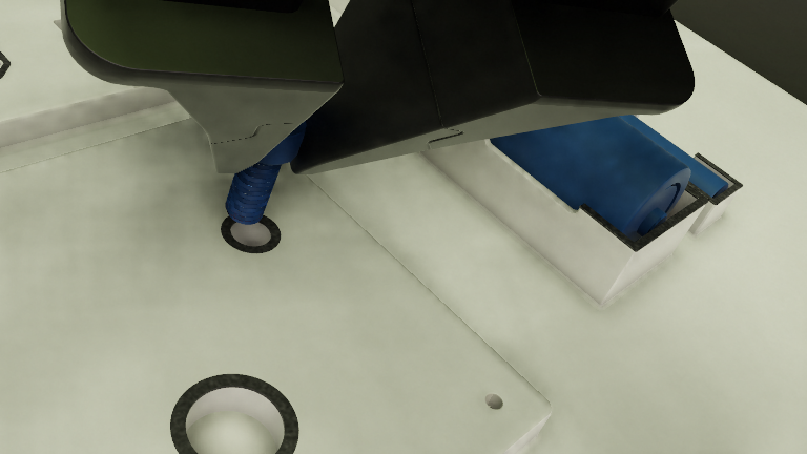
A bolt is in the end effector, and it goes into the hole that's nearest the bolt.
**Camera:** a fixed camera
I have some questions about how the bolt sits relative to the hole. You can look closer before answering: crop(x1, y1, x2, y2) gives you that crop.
crop(150, 120, 320, 290)
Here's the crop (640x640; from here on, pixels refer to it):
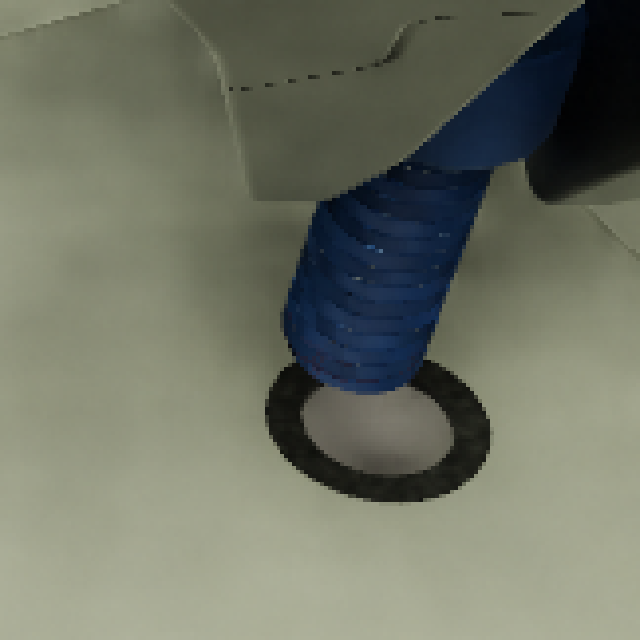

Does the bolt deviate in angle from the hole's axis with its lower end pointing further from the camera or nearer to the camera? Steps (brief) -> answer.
If it were straight, the bolt would be seen about 48° from end-on
It's seen about 42° from end-on
Its top leans 48 - 42 = 6° nearer to the camera, so its lower end points further from the camera
Final answer: further

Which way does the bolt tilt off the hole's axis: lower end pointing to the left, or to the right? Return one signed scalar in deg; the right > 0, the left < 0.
-4

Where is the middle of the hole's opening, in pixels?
[379, 421]

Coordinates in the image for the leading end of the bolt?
[352, 339]

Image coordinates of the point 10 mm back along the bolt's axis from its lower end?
[389, 220]

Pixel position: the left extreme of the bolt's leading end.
[279, 320]

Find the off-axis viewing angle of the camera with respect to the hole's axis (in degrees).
47°

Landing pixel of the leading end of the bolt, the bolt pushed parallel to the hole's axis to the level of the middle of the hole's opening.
[337, 410]

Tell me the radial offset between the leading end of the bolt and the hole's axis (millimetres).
2.5 mm

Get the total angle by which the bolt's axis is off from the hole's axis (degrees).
7°
